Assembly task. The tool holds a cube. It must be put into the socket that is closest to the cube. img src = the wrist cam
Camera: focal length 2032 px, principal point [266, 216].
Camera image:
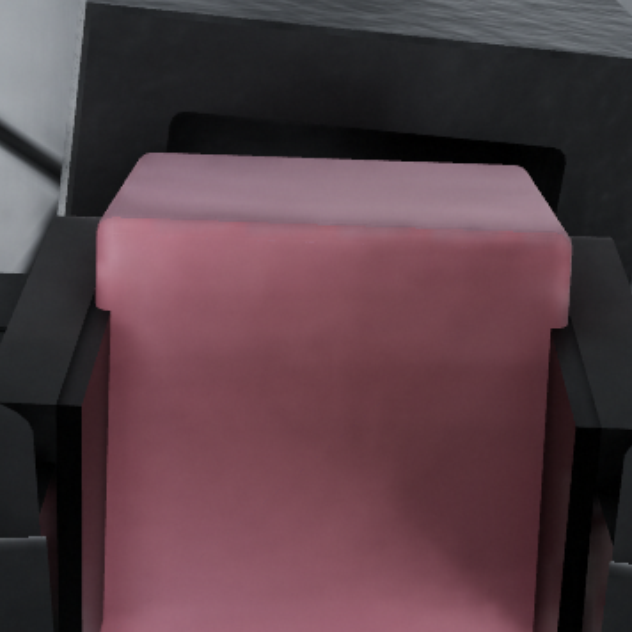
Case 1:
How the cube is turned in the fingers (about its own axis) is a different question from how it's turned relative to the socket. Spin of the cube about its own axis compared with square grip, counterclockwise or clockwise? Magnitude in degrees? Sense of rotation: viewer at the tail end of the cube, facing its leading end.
0.2° counterclockwise
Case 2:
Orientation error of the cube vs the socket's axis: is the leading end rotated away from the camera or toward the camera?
Away
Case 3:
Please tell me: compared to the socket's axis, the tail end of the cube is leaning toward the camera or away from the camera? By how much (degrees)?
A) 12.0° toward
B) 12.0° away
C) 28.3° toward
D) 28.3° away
A
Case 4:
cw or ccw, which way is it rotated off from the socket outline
ccw
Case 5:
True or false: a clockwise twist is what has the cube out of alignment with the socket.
False
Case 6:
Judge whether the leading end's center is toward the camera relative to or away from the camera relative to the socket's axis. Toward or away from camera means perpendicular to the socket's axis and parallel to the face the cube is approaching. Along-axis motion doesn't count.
Toward
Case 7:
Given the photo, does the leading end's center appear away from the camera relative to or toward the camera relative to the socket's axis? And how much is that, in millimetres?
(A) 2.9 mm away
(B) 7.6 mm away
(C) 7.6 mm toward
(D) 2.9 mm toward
D
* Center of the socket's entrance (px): [344, 310]
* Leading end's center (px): [326, 341]
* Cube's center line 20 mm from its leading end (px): [326, 402]
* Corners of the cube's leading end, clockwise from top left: [138, 150], [528, 163], [508, 528], [131, 513]
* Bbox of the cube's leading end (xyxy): [131, 150, 528, 528]
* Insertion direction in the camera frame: [-0.09, -0.35, 0.93]
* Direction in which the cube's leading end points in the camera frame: [0.03, -0.17, 0.98]
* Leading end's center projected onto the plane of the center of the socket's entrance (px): [311, 290]
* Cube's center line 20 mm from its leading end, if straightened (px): [356, 447]
